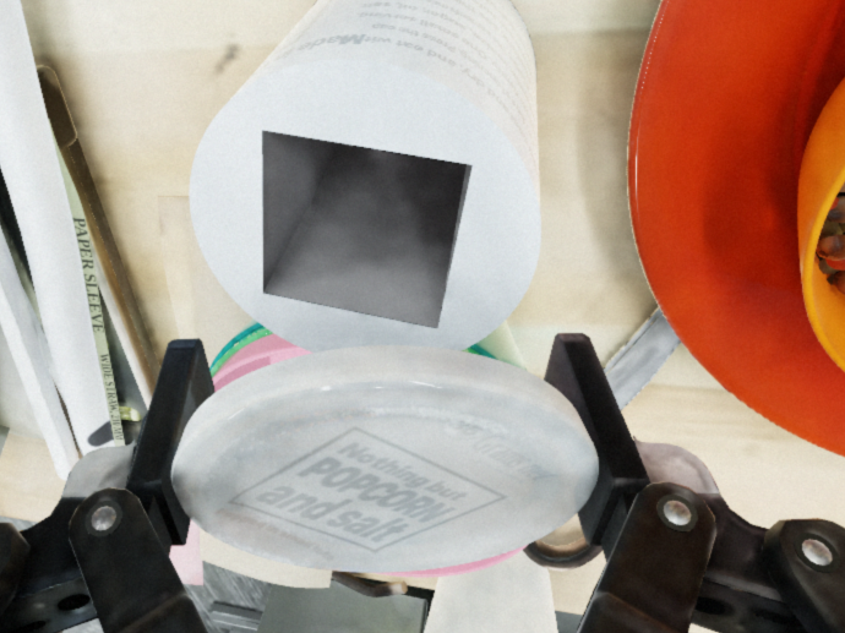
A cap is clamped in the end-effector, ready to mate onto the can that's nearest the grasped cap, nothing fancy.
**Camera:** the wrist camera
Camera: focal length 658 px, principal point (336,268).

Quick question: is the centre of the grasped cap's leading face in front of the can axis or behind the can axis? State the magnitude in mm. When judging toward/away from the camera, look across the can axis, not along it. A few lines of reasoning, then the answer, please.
Leading end at (380,463), can at (355,236)
Gap along the axis ≈ 31.8 mm
Pushed straight on, it lands at (405,352)
Its miss has a component of 96.5 px away from the viewer
Scale that way ≈ 3.48 px/mm
Offset = 96.5 / 3.48 = 27.7 mm
Final answer: 27.7 mm behind

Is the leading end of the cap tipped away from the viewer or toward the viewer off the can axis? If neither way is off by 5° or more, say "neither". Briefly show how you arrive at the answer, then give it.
Leading end at (380,463)
10 mm back along its center line: (382,514)
If it were straight, that would be at (370,507)
The difference has a component of 4.0 px away from the viewer
At about 3.14 px/mm, that's 4.0 / 3.14 = 1.3 mm
Its tail end leans asin(1.3 / 10) = 7° that way, so its leading end points toward the viewer
Final answer: Toward
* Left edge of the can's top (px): (186,187)
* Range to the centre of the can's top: 13.7 cm
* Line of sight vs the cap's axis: 63°
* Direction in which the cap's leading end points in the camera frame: [0.00, -0.73, 0.69]
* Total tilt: 17°
